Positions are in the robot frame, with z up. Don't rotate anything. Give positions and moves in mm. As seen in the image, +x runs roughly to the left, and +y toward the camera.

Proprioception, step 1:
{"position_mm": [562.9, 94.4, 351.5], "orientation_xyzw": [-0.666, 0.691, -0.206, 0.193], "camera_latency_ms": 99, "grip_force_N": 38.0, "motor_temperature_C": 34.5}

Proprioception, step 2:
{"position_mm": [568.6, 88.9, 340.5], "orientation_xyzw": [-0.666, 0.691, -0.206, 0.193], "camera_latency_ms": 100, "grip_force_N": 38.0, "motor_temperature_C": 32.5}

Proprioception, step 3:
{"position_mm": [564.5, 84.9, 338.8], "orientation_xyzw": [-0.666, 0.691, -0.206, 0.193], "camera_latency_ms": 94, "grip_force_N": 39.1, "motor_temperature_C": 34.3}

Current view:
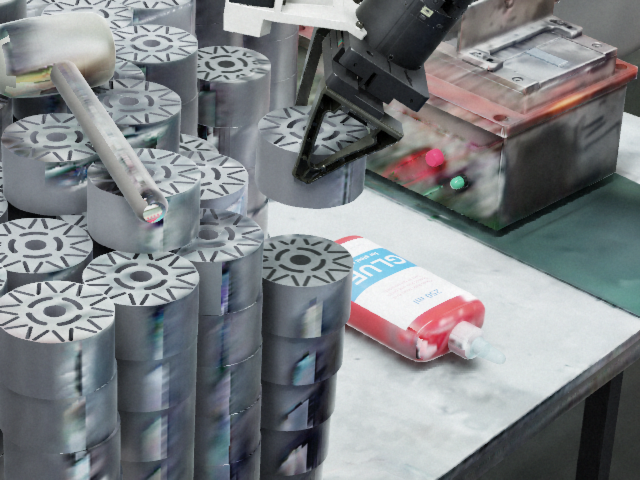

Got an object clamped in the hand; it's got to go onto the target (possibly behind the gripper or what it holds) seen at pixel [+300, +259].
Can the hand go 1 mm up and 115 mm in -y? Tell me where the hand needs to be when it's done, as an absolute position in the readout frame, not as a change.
[564.5, -30.1, 339.8]
